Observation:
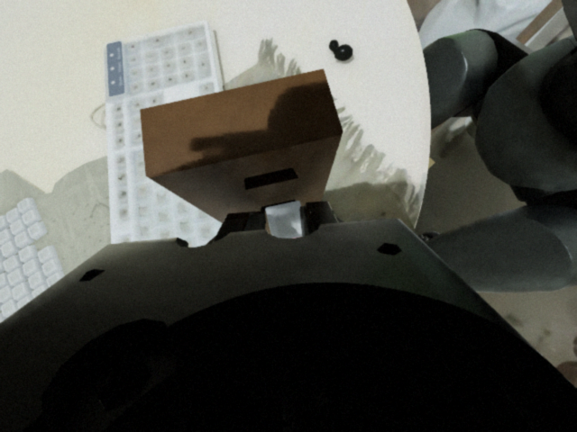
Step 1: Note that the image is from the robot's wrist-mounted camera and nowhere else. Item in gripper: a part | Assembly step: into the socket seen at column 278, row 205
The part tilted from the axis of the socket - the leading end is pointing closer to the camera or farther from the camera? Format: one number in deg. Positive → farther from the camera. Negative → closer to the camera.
-26
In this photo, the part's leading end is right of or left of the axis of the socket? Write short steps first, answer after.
Leading end at [282, 205], socket at [278, 205]
Gap along the axis ≈ 3.8 mm
Pushed straight in, it lands at [280, 197]
Its miss has a component of 3.7 px right
Scale that way ≈ 2.13 px/mm
Offset = 3.7 / 2.13 = 1.7 mm
=> Right
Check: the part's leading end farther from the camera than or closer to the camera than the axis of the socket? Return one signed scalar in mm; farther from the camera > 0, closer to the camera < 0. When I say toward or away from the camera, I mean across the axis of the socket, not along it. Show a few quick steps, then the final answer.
Leading end at [282, 205], socket at [278, 205]
Gap along the axis ≈ 3.8 mm
Pushed straight in, it lands at [280, 197]
Its miss has a component of 8.3 px closer to the camera
Scale that way ≈ 0.62 px/mm
Offset = 8.3 / 0.62 = 13.4 mm
=> -13.4
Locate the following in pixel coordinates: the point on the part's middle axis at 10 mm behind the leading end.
[287, 226]
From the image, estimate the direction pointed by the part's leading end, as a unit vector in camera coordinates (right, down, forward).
[-0.21, -0.95, -0.21]
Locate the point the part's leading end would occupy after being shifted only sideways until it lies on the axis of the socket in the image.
[280, 213]
